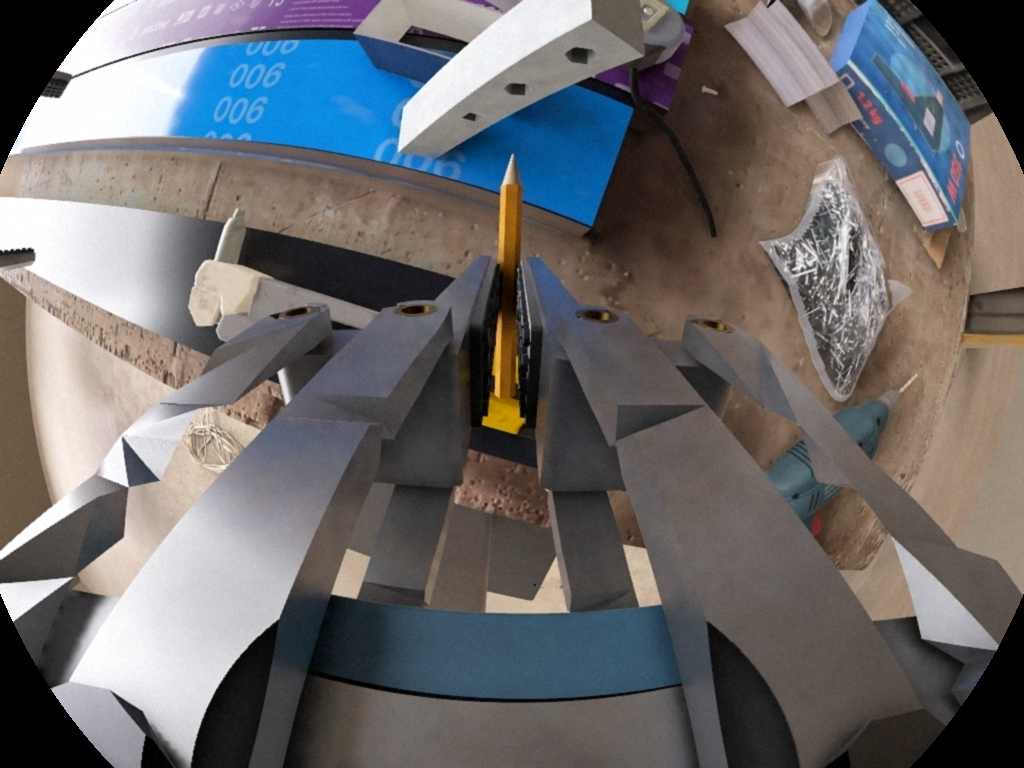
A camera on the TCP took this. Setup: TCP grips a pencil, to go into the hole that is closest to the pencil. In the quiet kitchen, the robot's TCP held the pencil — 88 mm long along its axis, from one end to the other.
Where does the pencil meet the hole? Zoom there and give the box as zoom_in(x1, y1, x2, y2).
zoom_in(430, 80, 610, 260)
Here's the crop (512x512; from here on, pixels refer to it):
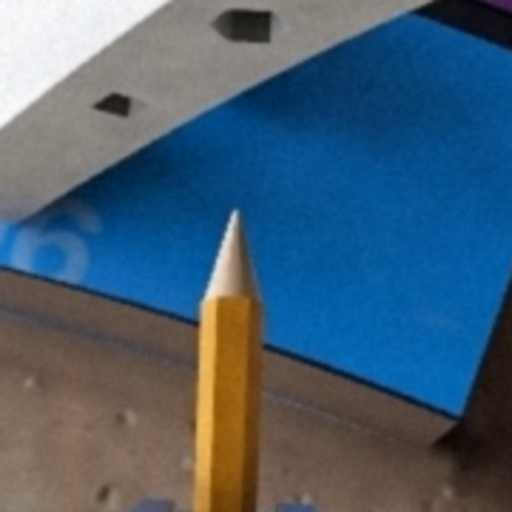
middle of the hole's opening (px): (250,26)
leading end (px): (236,210)
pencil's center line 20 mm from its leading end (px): (230,364)
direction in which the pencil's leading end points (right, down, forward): [0.03, -0.95, -0.32]
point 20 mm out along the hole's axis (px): (242,155)
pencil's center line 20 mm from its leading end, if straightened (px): (227,362)
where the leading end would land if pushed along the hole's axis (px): (248,20)

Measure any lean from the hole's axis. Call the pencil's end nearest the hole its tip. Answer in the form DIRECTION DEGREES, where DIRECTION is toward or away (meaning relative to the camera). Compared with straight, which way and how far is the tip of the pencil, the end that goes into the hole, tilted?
toward 5

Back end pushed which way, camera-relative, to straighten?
Toward the camera.

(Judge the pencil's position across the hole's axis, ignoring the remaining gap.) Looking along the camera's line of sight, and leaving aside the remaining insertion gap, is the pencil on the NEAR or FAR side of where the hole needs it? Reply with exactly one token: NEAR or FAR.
NEAR

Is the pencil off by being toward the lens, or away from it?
Toward the lens, 1.8 mm.

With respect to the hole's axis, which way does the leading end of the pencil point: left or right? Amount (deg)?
1° left

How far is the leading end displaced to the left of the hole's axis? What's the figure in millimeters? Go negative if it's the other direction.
0.2
